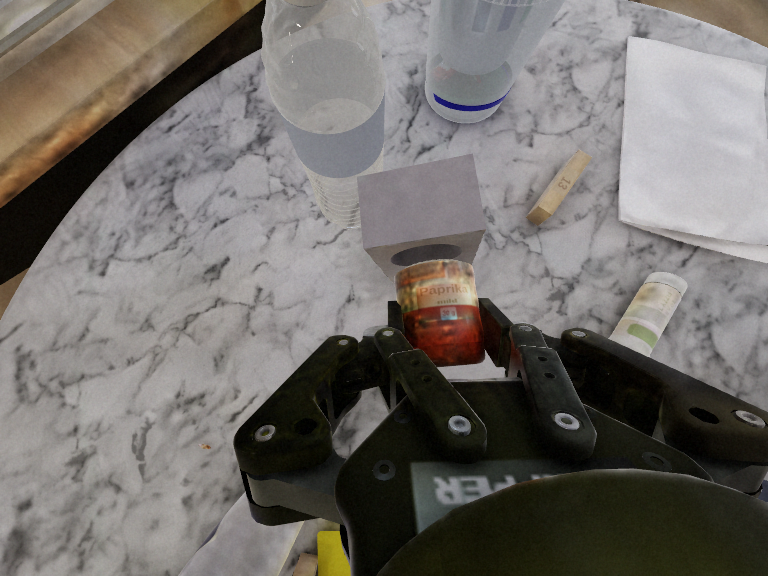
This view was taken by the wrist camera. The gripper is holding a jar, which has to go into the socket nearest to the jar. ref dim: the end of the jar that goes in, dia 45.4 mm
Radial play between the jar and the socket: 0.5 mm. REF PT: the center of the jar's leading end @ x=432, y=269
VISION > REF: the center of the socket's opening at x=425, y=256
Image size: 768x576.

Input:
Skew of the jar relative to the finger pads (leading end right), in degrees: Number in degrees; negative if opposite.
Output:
-3

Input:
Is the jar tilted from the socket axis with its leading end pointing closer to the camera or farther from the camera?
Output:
Farther

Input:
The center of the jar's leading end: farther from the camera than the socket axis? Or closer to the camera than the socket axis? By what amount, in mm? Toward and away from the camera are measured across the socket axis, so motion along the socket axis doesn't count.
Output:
Can't tell exactly from this view: somewhere between 19 mm closer and 9 mm closer. A closer look or another angle would help.

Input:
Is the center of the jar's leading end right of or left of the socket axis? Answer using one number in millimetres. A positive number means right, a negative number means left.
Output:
3

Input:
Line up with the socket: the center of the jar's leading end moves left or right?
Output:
Left

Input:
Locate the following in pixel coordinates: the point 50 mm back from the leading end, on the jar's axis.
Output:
x=443, y=357

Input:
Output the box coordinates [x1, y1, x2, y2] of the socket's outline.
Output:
[390, 244, 462, 266]

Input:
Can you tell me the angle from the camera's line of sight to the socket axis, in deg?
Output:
74°

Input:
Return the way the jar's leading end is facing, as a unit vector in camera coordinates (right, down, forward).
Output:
[-0.08, -0.96, 0.26]

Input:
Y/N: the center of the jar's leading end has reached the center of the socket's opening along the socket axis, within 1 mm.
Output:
No

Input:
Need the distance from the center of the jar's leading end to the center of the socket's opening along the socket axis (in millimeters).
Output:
13 mm

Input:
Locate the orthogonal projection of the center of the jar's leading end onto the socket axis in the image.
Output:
x=428, y=276

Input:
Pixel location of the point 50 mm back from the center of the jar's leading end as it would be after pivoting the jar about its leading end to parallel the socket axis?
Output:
x=444, y=357
